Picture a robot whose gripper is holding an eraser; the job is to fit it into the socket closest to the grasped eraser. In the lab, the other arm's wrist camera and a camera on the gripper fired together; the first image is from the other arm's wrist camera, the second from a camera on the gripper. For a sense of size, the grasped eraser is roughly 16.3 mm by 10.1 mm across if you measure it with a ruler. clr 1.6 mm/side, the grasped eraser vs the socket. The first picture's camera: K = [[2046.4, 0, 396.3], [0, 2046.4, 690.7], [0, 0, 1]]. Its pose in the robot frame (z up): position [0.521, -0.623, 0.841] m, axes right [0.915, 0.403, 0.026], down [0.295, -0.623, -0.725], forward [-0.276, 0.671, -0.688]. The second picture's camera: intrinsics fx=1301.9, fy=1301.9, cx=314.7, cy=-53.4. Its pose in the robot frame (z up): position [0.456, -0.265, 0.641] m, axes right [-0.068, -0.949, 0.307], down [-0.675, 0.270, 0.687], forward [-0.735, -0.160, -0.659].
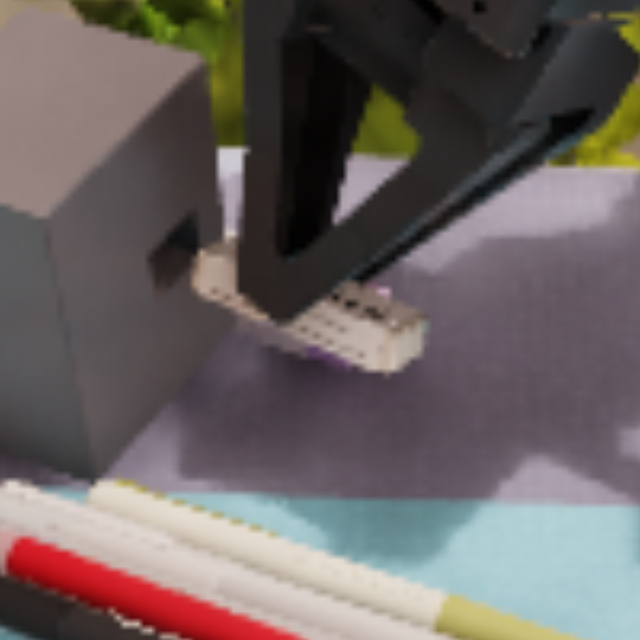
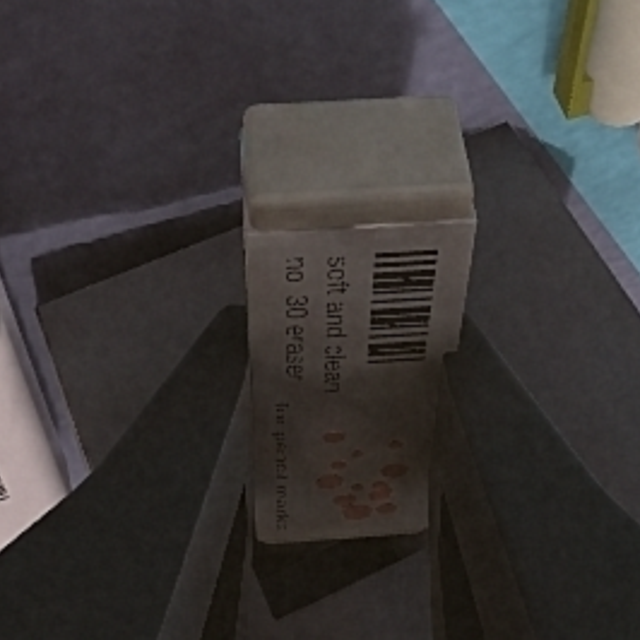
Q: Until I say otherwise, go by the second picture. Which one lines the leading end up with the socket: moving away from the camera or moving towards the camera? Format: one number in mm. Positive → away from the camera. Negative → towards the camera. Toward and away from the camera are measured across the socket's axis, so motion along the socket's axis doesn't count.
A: 1.6
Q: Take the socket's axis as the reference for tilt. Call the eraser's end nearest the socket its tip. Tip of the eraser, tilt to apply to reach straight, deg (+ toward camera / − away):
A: -5°
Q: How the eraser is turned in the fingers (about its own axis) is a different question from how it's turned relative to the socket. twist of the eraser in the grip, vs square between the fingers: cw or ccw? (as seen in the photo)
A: ccw
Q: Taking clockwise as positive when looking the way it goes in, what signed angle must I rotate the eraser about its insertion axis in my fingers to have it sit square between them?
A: 6°
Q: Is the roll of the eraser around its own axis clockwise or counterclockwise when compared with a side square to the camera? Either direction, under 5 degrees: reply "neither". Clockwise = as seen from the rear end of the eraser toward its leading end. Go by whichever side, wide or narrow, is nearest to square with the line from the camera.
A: Counterclockwise
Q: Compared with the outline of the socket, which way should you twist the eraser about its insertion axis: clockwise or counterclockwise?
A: Twist it counterclockwise.
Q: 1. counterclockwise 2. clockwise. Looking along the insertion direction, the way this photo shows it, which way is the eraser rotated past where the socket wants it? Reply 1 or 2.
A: 2
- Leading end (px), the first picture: [213, 260]
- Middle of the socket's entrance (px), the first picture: [175, 255]
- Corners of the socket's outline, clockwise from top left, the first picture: [194, 207], [200, 254], [155, 303], [148, 255]
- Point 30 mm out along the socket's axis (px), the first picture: [290, 292]
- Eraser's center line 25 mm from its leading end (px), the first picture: [308, 301]
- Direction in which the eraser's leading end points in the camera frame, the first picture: [-0.86, -0.42, 0.29]
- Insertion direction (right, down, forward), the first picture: [-0.88, -0.34, 0.32]
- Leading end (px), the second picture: [338, 493]
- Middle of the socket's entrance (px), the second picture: [335, 515]
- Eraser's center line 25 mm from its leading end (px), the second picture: [345, 348]
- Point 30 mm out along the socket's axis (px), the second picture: [339, 383]
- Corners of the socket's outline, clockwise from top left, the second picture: [223, 496], [390, 419], [450, 535], [274, 622]
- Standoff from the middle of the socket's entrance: 9.9 mm
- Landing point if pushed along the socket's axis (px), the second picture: [337, 531]
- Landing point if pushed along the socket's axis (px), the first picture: [175, 248]
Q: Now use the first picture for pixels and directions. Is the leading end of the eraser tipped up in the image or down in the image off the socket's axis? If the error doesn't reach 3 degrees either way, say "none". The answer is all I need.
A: Up
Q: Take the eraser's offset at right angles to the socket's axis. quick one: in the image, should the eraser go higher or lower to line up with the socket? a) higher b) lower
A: b
